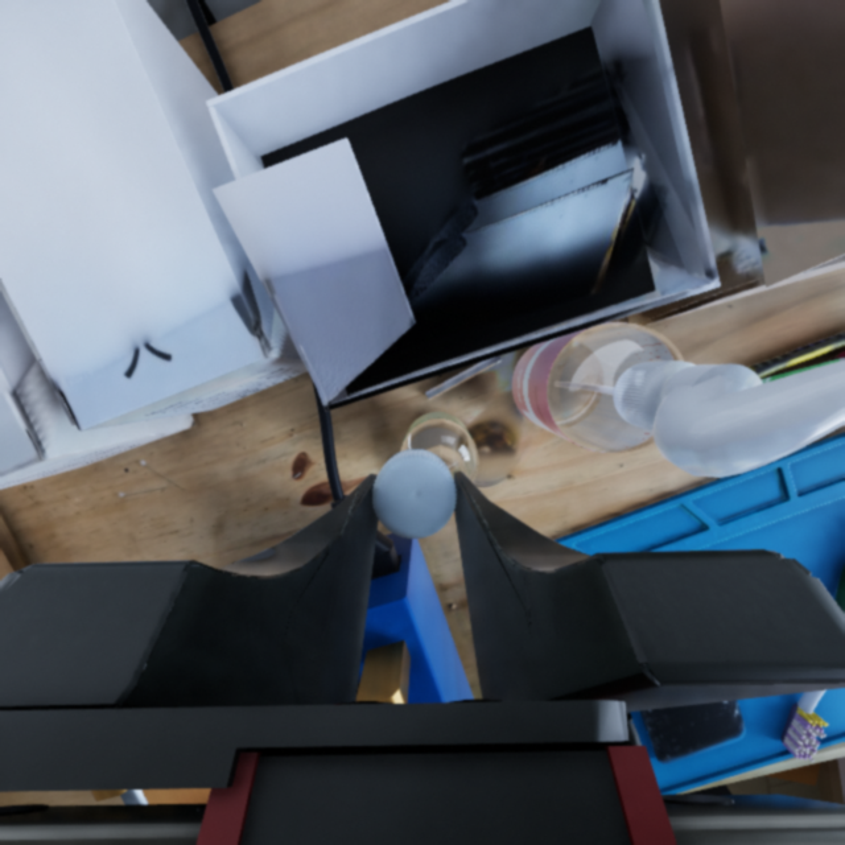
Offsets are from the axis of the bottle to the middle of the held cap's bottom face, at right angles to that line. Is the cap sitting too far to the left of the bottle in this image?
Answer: Yes

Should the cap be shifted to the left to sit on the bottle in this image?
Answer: No

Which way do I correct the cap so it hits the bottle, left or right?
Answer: right

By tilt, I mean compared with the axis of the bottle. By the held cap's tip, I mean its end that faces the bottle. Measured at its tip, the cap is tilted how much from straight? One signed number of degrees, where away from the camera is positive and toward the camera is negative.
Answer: +7°

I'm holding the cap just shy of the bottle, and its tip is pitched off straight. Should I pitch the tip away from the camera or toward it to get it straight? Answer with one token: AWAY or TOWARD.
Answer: TOWARD
